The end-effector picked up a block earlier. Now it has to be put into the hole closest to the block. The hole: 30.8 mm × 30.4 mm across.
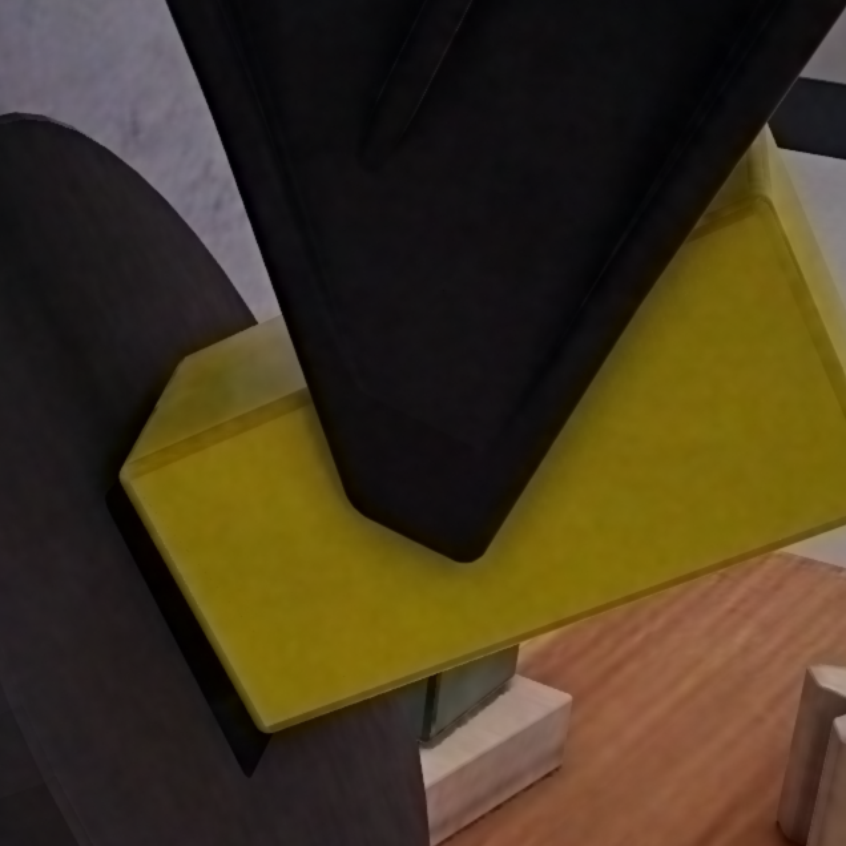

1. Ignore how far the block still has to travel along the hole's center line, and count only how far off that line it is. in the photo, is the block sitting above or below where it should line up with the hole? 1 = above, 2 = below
1
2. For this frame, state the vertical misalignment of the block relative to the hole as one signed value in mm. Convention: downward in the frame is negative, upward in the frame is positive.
+3.4 mm
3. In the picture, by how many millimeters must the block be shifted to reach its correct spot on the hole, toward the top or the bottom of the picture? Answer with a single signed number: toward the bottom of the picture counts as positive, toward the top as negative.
+3.4 mm
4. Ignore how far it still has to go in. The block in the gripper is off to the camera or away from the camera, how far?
To the camera, 3.9 mm.
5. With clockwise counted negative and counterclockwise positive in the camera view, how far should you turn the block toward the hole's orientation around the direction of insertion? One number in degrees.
-4.8°
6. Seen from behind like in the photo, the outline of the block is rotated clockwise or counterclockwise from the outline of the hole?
counterclockwise
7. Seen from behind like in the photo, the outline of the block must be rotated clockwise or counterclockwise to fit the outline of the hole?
clockwise
